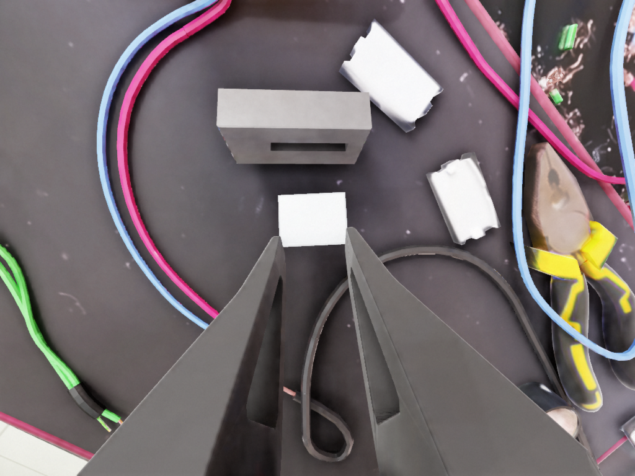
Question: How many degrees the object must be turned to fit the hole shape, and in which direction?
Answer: 5.1° clockwise

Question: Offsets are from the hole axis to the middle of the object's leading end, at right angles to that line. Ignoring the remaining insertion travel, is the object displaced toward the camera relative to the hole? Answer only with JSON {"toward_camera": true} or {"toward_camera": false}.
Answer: {"toward_camera": false}

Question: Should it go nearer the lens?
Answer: Yes

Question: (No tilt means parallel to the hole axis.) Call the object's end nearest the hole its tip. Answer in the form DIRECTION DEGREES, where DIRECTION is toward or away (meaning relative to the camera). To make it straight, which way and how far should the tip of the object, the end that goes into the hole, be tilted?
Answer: away 2.1
